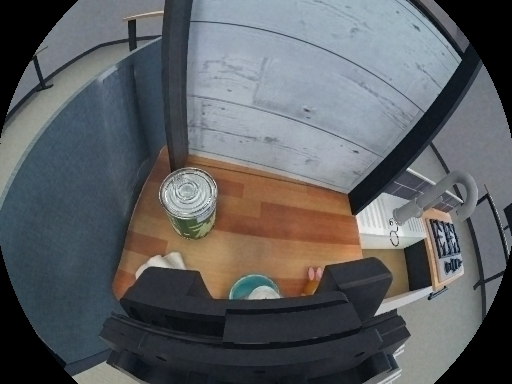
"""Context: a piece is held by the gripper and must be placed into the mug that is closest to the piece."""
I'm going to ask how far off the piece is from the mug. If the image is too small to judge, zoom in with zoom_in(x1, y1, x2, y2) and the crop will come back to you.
zoom_in(210, 260, 320, 370)
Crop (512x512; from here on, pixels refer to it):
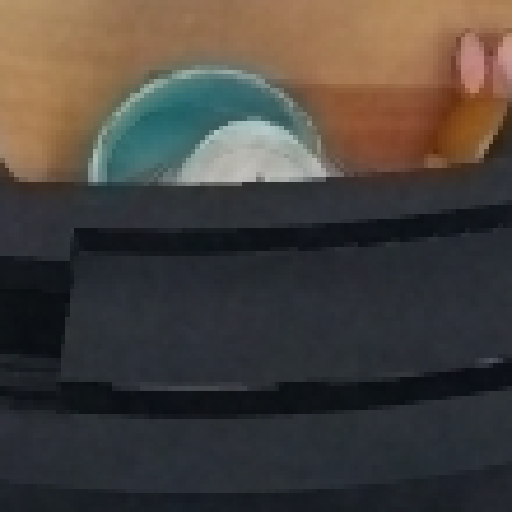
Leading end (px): (250, 179)
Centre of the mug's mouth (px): (213, 183)
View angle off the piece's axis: 7 degrees
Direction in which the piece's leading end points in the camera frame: [0.04, 0.46, 0.89]
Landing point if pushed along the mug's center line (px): (244, 178)
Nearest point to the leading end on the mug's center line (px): (218, 184)

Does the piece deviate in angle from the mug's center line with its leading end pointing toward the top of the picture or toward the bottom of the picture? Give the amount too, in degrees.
Unclear from this view: probably between 41 degrees up and 1 degree up. A closer look or another angle would help.

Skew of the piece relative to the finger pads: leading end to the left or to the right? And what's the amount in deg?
Can't tell exactly from this view: somewhere between 30 degrees left and 30 degrees right. A closer look or another angle would help.

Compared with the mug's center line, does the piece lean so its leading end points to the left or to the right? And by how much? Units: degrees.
Hard to tell from this view: somewhere between 2 degrees left and 37 degrees right. I'd look again from closer, or from another side.
